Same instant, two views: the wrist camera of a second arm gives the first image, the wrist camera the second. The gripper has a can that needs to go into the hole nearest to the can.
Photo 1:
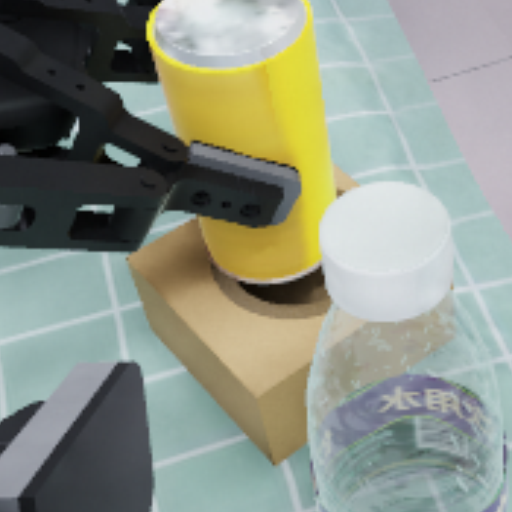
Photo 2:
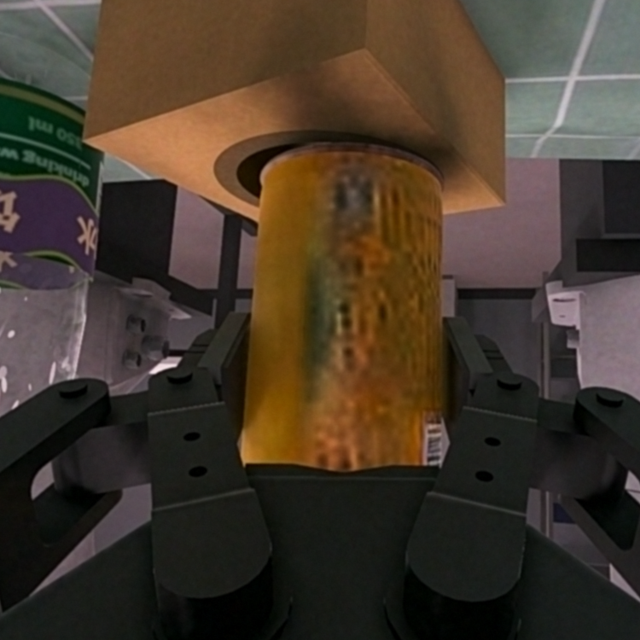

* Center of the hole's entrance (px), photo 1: (300, 248)
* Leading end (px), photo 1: (273, 233)
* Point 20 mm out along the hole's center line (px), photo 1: (293, 211)
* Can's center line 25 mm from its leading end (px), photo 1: (264, 186)
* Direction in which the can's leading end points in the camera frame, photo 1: [0.00, 0.68, 0.73]
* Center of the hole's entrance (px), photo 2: (330, 185)
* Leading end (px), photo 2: (352, 183)
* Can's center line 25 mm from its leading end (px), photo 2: (349, 271)
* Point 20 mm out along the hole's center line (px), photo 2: (326, 250)
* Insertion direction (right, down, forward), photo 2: [0.04, -0.98, 0.18]
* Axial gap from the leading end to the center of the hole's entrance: 3 mm
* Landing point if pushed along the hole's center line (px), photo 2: (353, 173)
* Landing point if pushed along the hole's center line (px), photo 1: (274, 239)

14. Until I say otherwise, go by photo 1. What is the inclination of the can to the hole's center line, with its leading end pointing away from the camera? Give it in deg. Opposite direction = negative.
0

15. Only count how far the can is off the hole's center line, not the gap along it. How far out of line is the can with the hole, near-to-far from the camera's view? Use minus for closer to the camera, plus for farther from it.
+7 mm

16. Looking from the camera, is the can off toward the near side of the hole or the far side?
Far side

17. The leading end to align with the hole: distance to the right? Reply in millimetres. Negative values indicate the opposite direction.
9
